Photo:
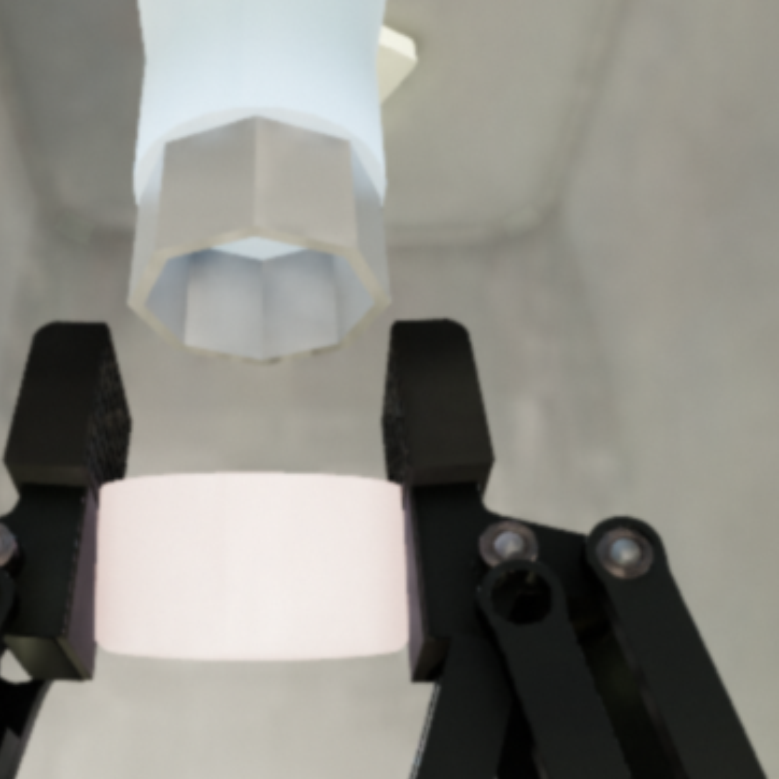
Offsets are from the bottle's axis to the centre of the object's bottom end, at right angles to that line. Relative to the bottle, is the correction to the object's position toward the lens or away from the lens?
Toward the lens

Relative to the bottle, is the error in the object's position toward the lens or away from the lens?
Away from the lens

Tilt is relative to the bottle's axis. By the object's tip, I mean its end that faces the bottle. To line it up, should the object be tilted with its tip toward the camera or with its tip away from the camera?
Tilt it 12° with its tip away from the camera.

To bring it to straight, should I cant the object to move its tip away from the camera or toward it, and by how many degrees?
Tip away from the camera, 12°

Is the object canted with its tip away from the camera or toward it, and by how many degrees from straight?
Tip toward the camera, 12°

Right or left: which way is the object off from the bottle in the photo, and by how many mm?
Left, 0.6 mm
